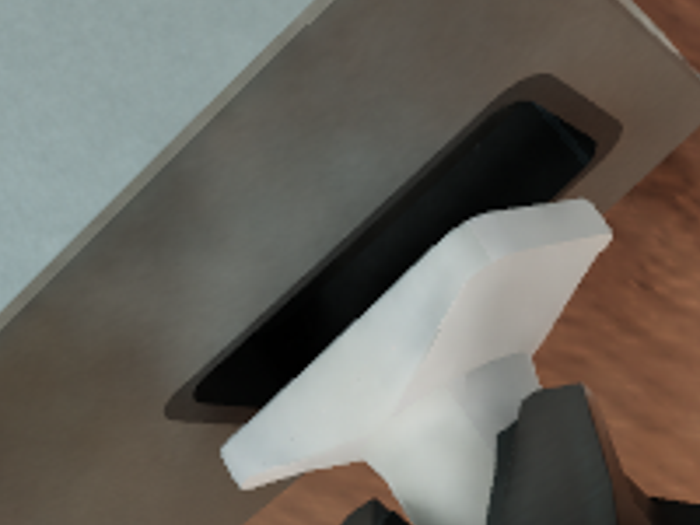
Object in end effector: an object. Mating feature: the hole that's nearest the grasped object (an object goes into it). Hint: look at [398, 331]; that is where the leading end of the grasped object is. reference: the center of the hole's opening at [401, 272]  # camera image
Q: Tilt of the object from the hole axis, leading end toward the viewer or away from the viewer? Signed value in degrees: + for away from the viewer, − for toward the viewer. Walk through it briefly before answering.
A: Leading end at [398, 331]
10 mm back along its center line: [445, 405]
If it were straight, that would be at [447, 401]
The difference has a component of 2.6 px away from the viewer
At about 2.63 px/mm, that's 2.6 / 2.63 = 1.0 mm
Its back end leans asin(1.0 / 10) = 6° that way, so its leading end points toward the viewer
Answer: -6
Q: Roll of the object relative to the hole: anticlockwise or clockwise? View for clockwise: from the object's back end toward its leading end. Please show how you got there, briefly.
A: Across its leading end, its midline runs from [281, 437] to [538, 201]
Matched to the hole, that would run from [244, 444] to [567, 201]
So it's rolled about 17° anticlockwise
Answer: anticlockwise
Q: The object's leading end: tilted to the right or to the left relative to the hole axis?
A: right
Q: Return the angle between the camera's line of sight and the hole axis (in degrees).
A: 67 degrees
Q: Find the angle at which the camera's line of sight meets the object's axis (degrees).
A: 75 degrees
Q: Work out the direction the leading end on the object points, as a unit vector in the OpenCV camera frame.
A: [-0.51, -0.74, 0.44]
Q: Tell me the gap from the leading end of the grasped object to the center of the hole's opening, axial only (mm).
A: 5.6 mm
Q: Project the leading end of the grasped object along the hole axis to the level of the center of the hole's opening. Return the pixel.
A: [372, 293]
